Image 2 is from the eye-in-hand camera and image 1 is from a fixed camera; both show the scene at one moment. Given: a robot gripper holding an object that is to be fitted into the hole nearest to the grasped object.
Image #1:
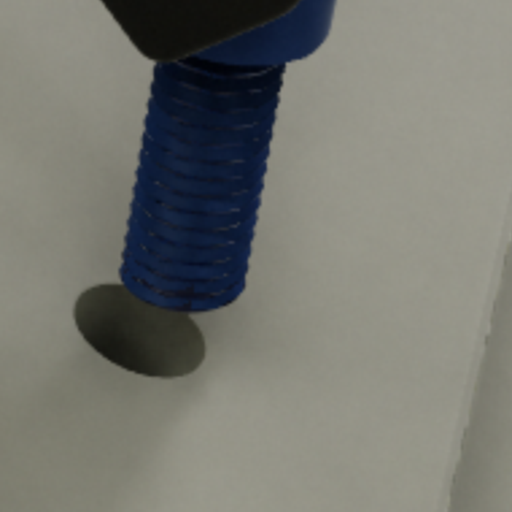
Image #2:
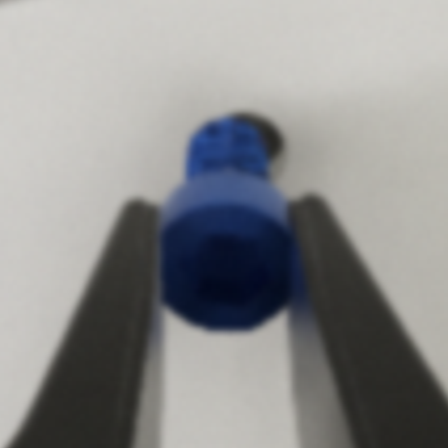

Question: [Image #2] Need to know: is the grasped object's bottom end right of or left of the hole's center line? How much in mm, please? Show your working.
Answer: Leading end at (226, 152), hole at (243, 154)
Gap along the axis ≈ 3.9 mm
Pushed straight in, it lands at (227, 146)
Its miss has a component of 15.2 px left
Scale that way ≈ 9.47 px/mm
Offset = 15.2 / 9.47 = 1.6 mm
Answer: left, 1.6 mm
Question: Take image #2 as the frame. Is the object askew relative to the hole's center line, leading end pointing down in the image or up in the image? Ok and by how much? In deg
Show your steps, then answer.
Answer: Leading end at (226, 152)
20 mm back along its center line: (224, 232)
If it were straight, that would be at (220, 188)
The difference has a component of 45.2 px down in the image
At about 10.62 px/mm, that's 45.2 / 10.62 = 4.3 mm
Its back end leans asin(4.3 / 20) = 12° that way, so its leading end points up in the image
Answer: up, 12°
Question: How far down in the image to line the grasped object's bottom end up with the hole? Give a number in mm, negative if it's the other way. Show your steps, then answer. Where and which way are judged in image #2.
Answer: Leading end at (226, 152), hole at (243, 154)
Gap along the axis ≈ 3.9 mm
Pushed straight in, it lands at (227, 146)
Its miss has a component of 7.3 px up in the image
Scale that way ≈ 9.05 px/mm
Offset = 7.3 / 9.05 = 0.8 mm
Answer: 0.8
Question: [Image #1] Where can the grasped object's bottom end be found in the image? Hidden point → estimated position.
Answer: (181, 281)
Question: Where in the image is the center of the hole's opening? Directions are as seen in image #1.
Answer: (140, 329)
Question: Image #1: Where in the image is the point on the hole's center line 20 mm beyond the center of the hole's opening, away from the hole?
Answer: (248, 93)
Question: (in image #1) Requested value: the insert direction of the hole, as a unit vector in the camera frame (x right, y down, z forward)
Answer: [-0.31, 0.73, 0.61]
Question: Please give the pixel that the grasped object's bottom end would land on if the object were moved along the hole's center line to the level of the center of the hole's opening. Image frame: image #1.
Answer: (161, 325)
